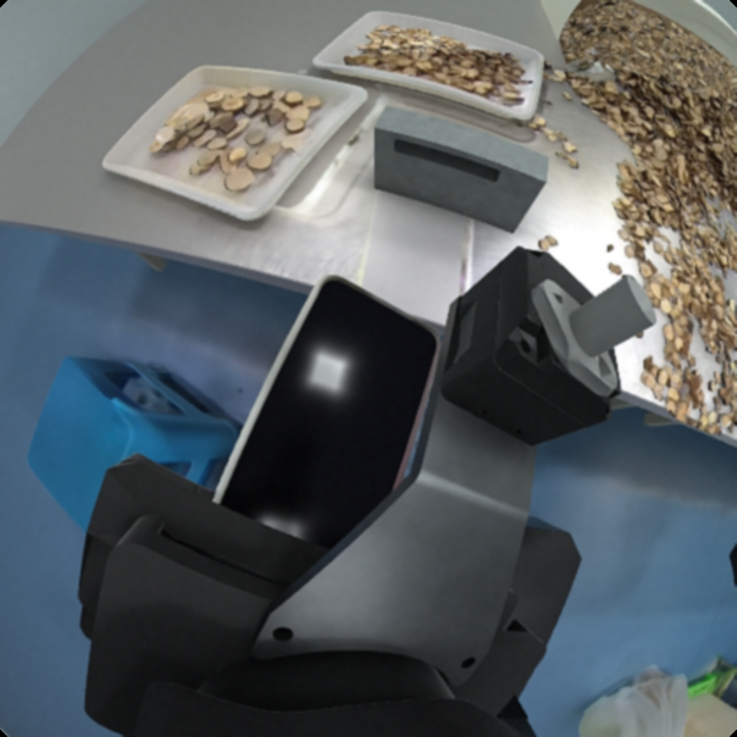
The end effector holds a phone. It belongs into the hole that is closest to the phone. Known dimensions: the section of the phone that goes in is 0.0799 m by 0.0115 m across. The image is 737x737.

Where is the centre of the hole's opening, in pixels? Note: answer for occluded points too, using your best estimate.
[446, 159]

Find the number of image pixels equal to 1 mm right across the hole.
1.3

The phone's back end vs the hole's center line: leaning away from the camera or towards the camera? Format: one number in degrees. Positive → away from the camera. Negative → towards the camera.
-14.7

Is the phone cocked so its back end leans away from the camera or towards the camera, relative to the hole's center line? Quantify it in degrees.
14.7° towards

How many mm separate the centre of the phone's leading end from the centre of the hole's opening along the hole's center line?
133.7 mm

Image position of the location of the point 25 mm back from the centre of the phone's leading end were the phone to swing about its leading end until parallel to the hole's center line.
[370, 345]

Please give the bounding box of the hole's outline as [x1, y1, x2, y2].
[393, 138, 501, 182]

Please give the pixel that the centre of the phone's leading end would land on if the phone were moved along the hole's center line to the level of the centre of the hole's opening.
[441, 149]

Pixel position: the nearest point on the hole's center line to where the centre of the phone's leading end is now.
[392, 313]

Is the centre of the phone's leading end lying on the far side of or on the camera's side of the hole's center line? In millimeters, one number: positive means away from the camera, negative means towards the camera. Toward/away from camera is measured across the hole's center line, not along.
-8.4

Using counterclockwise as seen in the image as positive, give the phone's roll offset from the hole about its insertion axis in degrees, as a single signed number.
-18.9

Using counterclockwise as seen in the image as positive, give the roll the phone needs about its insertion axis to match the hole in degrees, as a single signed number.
18.9

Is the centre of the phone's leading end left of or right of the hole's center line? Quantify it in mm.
5.9 mm left

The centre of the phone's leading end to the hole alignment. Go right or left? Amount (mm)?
5.9 mm right

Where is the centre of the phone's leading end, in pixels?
[384, 305]
